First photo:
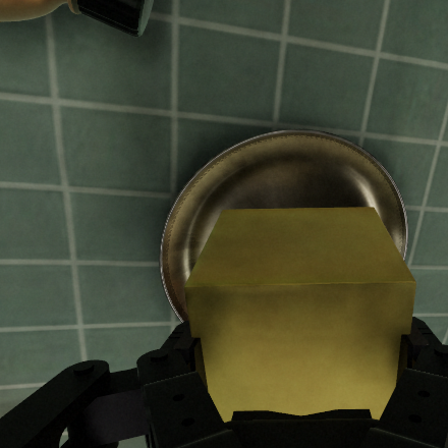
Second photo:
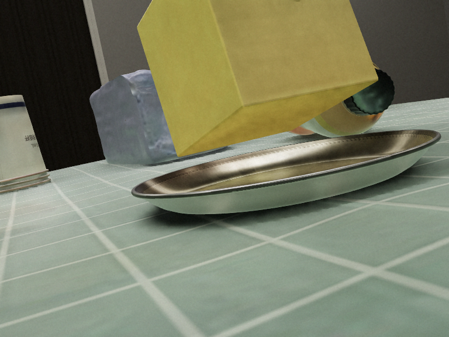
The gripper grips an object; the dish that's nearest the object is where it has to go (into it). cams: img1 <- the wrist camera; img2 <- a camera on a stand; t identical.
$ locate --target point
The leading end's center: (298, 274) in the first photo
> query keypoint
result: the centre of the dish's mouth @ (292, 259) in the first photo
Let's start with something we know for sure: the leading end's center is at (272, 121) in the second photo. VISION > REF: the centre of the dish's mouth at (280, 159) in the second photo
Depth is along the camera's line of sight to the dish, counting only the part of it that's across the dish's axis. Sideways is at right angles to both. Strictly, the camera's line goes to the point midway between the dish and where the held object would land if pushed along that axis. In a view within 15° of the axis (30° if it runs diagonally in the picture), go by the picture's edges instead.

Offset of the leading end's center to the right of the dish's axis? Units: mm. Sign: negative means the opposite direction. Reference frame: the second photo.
-0.1

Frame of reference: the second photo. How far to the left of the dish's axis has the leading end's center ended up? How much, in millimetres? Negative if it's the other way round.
0.1

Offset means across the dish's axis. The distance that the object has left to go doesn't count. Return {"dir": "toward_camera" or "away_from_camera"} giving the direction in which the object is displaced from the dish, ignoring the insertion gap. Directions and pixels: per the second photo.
{"dir": "away_from_camera"}

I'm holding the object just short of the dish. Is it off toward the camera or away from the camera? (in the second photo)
It's off away from the camera.

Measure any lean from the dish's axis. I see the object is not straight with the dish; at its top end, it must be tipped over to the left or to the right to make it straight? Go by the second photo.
It must be tipped to the right.

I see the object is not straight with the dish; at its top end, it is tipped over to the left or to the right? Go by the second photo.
It is tipped to the left.

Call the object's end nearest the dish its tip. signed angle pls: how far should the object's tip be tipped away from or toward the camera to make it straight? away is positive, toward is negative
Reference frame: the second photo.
+12°

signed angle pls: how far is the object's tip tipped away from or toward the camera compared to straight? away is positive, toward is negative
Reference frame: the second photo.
-12°
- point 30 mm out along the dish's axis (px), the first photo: (307, 287)
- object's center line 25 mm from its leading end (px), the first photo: (299, 301)
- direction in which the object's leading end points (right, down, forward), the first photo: [-0.01, -0.41, 0.91]
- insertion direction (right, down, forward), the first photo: [-0.26, -0.39, 0.88]
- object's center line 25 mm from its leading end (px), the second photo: (255, 71)
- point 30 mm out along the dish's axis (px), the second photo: (268, 95)
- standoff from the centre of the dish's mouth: 18.0 mm
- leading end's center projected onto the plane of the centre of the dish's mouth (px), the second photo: (279, 159)
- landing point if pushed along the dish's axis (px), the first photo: (290, 258)
